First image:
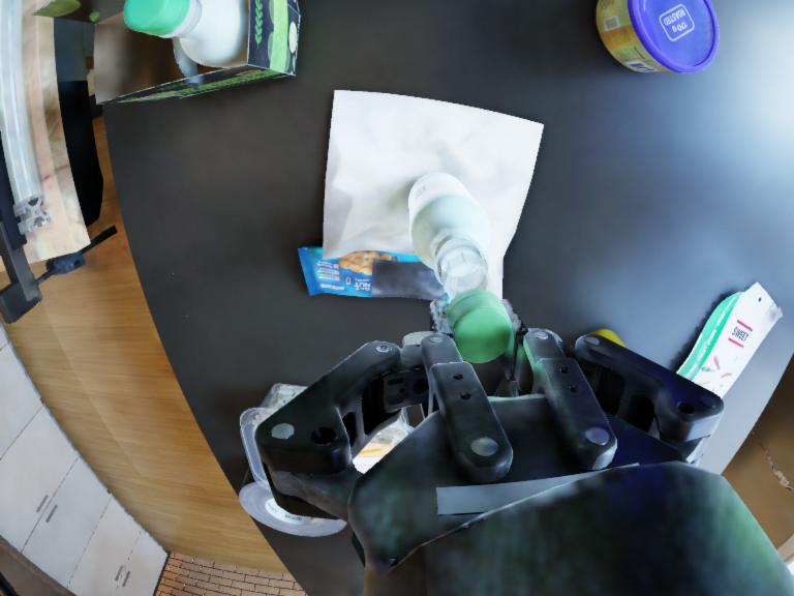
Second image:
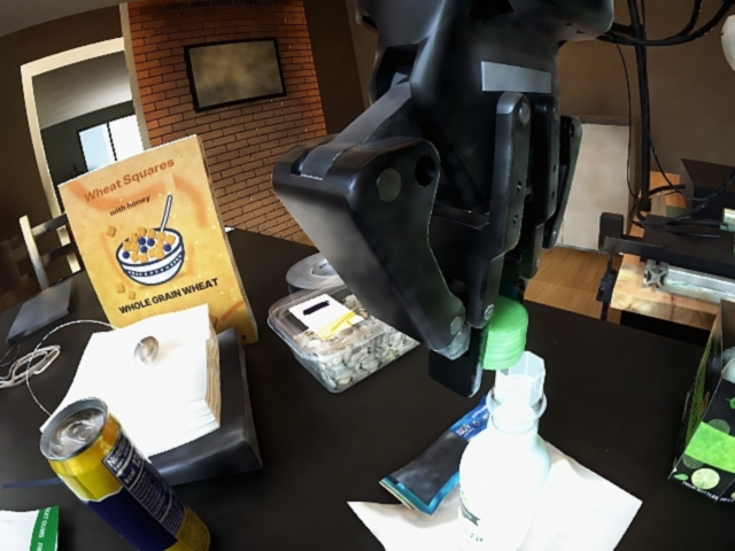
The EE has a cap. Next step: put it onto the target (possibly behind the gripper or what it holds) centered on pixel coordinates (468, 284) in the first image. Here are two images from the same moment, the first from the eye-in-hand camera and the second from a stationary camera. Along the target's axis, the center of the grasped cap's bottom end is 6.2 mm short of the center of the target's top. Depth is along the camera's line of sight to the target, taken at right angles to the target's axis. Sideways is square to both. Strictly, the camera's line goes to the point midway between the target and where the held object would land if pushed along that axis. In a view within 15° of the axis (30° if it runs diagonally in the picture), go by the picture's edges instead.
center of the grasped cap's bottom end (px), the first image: [474, 316]
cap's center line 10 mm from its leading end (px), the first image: [478, 327]
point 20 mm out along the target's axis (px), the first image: [475, 307]
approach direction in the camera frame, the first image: [0.02, -0.47, 0.88]
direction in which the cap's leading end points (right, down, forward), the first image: [0.01, -0.40, 0.92]
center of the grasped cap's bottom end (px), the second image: [491, 347]
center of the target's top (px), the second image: [520, 366]
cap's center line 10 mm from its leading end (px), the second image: [494, 327]
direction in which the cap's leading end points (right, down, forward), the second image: [0.11, 0.88, 0.47]
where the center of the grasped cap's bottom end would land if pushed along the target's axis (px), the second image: [491, 360]
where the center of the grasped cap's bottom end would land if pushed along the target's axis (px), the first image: [472, 309]
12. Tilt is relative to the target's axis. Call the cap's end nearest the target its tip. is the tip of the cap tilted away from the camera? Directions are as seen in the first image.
yes
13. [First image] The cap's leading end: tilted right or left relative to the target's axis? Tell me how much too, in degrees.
left, 2°
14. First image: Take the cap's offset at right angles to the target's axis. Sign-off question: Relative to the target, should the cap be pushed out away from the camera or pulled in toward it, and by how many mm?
In toward the camera, 12.3 mm
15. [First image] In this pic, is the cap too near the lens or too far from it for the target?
Too far
